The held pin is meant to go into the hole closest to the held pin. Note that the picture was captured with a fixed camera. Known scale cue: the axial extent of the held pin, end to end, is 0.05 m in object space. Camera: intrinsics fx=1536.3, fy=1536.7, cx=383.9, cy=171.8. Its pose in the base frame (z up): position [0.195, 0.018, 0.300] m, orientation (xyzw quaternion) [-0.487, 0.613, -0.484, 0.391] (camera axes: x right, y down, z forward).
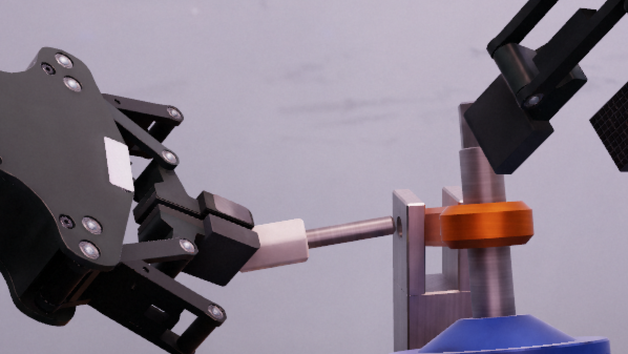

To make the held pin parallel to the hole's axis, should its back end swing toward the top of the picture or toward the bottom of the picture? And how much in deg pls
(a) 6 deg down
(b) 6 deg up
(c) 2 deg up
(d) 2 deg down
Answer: b
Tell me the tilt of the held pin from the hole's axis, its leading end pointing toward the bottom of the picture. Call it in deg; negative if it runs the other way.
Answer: -6
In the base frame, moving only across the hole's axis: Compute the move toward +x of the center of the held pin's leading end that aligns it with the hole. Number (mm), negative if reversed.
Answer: +4
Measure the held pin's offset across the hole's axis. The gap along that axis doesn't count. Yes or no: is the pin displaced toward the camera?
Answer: Yes
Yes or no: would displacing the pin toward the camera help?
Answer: No
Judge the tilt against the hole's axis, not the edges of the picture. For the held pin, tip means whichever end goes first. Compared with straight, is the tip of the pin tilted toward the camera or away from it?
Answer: The tip is tilted 5° toward the camera.
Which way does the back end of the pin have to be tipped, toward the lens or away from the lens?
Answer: Toward the lens
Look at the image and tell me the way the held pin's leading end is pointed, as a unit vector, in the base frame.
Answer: [-0.06, -0.99, 0.12]
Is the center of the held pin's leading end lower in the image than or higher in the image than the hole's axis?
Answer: Higher
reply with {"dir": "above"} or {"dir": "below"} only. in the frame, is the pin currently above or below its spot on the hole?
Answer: {"dir": "above"}
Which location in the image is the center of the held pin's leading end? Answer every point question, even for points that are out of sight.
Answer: (394, 224)
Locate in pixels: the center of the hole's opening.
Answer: (400, 227)
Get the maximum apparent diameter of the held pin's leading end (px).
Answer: 19
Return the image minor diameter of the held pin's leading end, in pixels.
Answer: 2
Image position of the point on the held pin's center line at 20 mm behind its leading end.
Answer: (331, 235)
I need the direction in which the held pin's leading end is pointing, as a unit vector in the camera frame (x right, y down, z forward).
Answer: [0.98, -0.16, 0.12]
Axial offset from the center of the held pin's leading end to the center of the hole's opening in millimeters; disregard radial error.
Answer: 3 mm
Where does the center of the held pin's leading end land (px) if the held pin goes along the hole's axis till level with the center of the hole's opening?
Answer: (403, 223)
